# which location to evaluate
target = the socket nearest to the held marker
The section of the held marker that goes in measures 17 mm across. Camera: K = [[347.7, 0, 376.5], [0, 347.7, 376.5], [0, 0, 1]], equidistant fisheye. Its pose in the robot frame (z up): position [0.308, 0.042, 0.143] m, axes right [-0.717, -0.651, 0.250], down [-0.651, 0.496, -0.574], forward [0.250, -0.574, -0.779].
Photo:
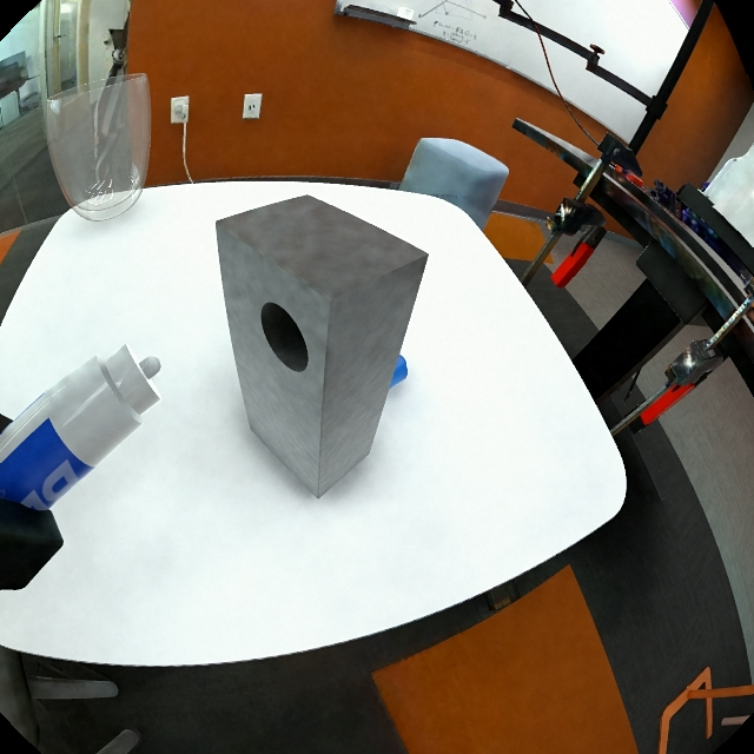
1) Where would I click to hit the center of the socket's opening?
[283, 338]
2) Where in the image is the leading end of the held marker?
[159, 360]
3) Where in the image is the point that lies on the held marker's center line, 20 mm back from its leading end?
[79, 421]
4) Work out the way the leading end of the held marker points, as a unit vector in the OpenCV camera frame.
[0.70, -0.56, 0.45]
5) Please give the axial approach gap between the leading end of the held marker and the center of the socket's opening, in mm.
29 mm
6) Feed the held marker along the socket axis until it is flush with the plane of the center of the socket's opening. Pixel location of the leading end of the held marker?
[278, 296]
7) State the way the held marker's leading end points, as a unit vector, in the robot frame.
[-0.02, -0.99, 0.15]
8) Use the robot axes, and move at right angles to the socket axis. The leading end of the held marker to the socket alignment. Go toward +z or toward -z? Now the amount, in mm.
-z, 11 mm
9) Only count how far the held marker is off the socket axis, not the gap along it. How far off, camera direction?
8 mm too close to the camera.
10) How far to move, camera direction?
8 mm away from the camera.
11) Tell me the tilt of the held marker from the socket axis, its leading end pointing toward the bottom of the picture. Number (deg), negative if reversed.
-4
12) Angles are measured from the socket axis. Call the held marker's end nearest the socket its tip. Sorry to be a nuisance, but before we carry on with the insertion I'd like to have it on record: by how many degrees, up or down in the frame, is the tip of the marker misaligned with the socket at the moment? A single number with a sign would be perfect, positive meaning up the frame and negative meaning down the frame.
+4°
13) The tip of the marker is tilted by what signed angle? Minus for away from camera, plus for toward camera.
+8°
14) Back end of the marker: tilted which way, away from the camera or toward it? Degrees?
Away from the camera, 8°
